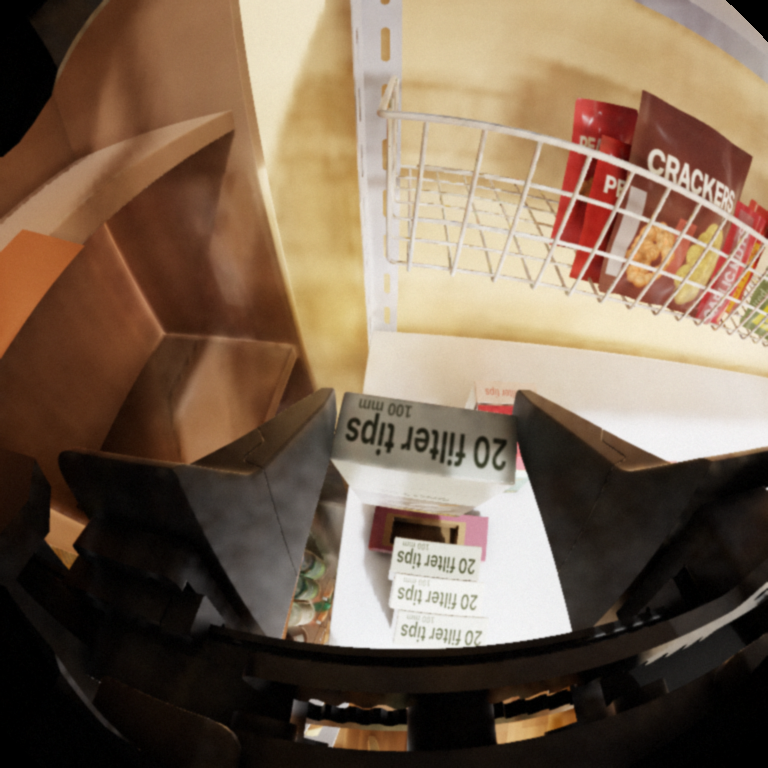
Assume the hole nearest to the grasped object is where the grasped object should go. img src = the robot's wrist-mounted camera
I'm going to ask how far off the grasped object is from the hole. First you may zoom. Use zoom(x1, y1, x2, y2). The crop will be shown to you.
zoom(250, 380, 530, 660)
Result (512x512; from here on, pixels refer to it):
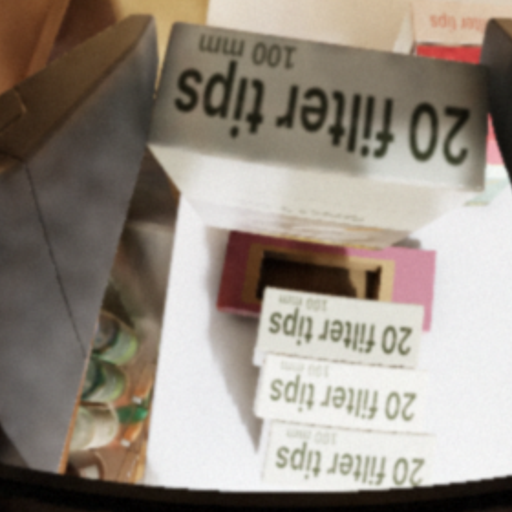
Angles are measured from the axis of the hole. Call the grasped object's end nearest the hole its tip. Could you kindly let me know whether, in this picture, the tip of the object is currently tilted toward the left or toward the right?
The tip is tilted toward the right.
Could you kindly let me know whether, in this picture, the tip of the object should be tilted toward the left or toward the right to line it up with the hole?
The tip should be tilted toward the left.
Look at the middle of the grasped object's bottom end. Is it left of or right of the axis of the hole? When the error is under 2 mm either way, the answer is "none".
Left
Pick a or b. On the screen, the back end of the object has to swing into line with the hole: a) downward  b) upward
b
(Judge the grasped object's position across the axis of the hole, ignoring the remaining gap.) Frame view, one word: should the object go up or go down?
down
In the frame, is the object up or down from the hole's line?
It's up from the line in the frame.
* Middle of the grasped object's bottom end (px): (298, 204)
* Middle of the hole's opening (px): (319, 282)
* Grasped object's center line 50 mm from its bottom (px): (307, 170)
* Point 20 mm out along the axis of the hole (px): (324, 274)
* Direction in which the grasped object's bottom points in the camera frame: [0.03, 0.45, 0.89]
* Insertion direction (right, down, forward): [0.01, 0.57, 0.82]
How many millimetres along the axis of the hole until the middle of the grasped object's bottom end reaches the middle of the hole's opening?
Unclear from nearly end-on: probably 106 to 139 mm. A look from the side would help.
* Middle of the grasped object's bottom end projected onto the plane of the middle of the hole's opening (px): (281, 273)
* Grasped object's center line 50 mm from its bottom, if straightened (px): (311, 142)
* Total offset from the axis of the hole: 18 mm
